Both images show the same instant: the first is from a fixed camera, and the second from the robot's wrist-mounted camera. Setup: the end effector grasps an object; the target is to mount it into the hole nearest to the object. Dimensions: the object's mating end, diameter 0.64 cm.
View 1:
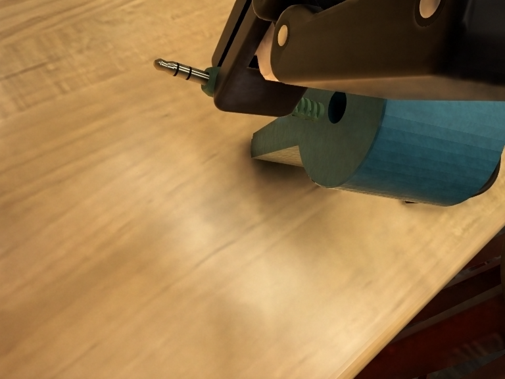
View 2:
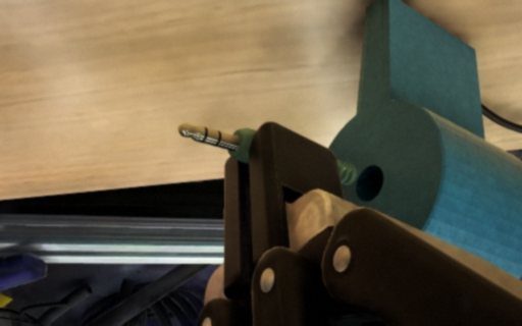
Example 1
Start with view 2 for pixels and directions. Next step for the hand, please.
Swing the object's rear end 5° toward the top of the picture and 5° to the far side, pivoting on its leading end. Move the object 3 mm to the near side. Then push it straight in.
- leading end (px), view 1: (318,112)
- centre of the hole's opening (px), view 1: (337,106)
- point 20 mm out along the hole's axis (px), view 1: (275,92)
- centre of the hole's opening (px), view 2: (369,183)
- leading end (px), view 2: (348,174)
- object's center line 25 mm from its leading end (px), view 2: (274,154)
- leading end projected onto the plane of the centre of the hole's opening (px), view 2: (362,180)
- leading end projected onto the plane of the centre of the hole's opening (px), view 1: (333,116)
